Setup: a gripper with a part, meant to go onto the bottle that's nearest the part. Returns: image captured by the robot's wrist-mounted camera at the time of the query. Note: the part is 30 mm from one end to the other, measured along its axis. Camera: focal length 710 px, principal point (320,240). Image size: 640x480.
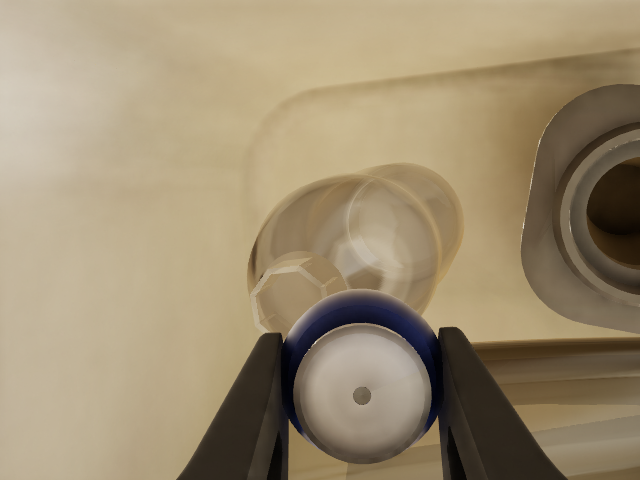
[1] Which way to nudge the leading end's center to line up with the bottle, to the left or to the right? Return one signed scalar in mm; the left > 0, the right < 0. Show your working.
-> Leading end at (361,364), bottle at (289,306)
Gap along the axis ≈ 45.2 mm
Pushed straight on, it lands at (400,306)
Its miss has a component of 110.8 px to the right
Scale that way ≈ 4.07 px/mm
Offset = 110.8 / 4.07 = 27.2 mm
Answer: 27.2
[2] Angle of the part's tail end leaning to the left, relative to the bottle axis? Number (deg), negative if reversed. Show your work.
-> Leading end at (361,364)
30 mm back along its center line: (362,395)
If it were straight, that would be at (315,432)
The difference has a component of 45.1 px to the right
At about 7.37 px/mm, that's 45.1 / 7.37 = 6.1 mm
Its tail end leans asin(6.1 / 30) = 12° that way, so its leading end points to the left
Answer: -12
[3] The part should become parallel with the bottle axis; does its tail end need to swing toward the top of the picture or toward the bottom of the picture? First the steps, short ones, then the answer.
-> Leading end at (361,364)
30 mm back along its center line: (362,395)
If it were straight, that would be at (315,432)
The difference has a component of 37.7 px toward the top of the picture
At about 7.22 px/mm, that's 37.7 / 7.22 = 5.2 mm
Its tail end leans asin(5.2 / 30) = 10° that way, so its leading end points toward the bottom of the picture
Answer: Down
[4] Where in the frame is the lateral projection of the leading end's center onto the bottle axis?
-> (216,361)
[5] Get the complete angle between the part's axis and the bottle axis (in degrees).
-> 16
